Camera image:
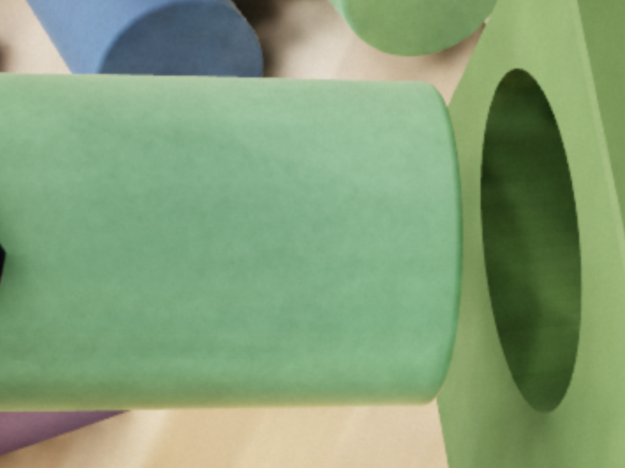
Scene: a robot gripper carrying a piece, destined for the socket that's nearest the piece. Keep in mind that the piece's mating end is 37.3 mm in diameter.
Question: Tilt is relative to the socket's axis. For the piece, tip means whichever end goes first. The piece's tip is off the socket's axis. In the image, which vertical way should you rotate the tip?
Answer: Up
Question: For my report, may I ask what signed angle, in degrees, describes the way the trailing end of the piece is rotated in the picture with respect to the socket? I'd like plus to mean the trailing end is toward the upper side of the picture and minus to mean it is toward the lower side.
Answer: +6°
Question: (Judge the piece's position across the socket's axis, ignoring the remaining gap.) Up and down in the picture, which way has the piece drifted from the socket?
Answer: Up
